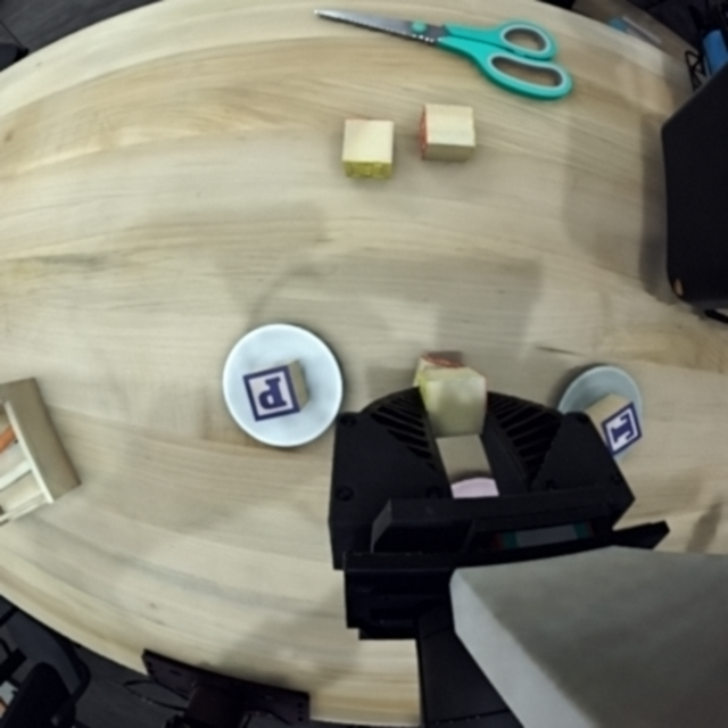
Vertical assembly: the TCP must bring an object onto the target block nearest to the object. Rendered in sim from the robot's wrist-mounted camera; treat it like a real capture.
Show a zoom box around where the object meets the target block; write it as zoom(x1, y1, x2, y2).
zoom(380, 310, 500, 430)
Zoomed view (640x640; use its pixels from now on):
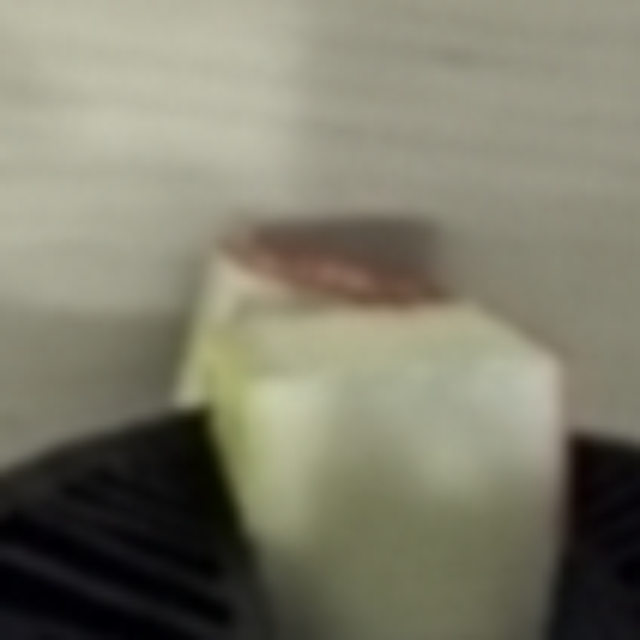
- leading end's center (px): (344, 449)
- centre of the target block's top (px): (337, 430)
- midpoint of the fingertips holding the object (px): (368, 416)
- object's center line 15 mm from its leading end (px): (377, 486)
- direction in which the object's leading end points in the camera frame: [-0.01, -0.17, 0.99]
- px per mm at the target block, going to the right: 9.0
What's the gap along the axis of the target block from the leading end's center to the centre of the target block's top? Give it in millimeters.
Hard to tell from nearly end-on: about 0 to 21 mm. A look from the side would help.
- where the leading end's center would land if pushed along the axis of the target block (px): (330, 431)
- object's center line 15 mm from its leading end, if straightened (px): (370, 480)
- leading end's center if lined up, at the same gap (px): (351, 447)
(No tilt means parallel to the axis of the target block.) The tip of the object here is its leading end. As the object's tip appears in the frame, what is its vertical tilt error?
Tip tilted up
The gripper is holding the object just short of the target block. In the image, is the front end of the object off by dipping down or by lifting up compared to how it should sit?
up
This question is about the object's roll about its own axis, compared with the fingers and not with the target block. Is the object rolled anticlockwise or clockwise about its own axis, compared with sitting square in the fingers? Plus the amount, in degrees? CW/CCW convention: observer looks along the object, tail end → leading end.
anticlockwise, 5.4°
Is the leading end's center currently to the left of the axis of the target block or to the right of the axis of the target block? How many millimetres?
left, 1 mm
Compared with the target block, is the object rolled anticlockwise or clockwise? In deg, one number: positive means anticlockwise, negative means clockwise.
16.3
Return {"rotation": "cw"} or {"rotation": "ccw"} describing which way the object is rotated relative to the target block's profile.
{"rotation": "ccw"}
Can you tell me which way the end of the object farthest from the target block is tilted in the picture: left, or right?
Right
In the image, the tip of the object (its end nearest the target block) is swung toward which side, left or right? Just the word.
left
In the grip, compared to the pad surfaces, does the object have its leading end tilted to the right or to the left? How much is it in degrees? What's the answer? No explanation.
left, 0.1°
